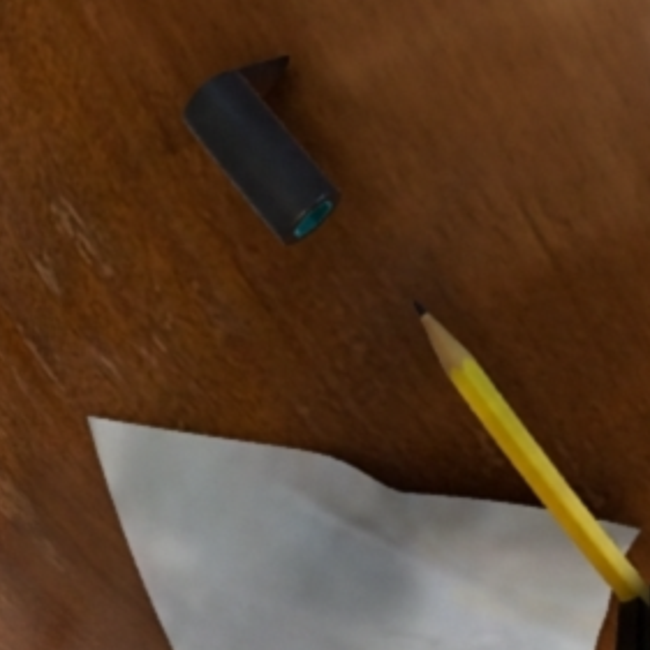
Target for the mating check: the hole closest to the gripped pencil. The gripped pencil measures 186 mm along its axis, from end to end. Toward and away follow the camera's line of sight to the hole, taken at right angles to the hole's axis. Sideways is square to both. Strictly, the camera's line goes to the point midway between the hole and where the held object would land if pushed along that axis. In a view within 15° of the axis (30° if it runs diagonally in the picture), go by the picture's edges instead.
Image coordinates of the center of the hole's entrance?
(313, 219)
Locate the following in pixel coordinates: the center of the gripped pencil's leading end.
(413, 299)
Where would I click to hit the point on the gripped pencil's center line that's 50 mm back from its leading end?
(544, 479)
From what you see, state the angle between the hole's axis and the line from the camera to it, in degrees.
75°
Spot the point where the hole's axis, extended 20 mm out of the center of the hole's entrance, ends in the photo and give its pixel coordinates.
(369, 283)
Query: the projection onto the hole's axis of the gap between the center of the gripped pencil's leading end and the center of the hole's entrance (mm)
29.3 mm
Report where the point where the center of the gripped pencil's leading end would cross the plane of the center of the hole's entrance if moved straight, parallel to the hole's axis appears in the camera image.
(330, 206)
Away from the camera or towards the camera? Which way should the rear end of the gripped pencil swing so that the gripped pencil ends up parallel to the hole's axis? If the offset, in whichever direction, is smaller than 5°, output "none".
Away
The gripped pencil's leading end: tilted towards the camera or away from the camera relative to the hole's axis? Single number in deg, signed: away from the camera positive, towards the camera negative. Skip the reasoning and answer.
+6
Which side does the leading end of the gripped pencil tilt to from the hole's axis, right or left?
Right
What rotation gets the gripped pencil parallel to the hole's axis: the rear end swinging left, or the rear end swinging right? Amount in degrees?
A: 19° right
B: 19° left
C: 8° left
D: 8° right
D
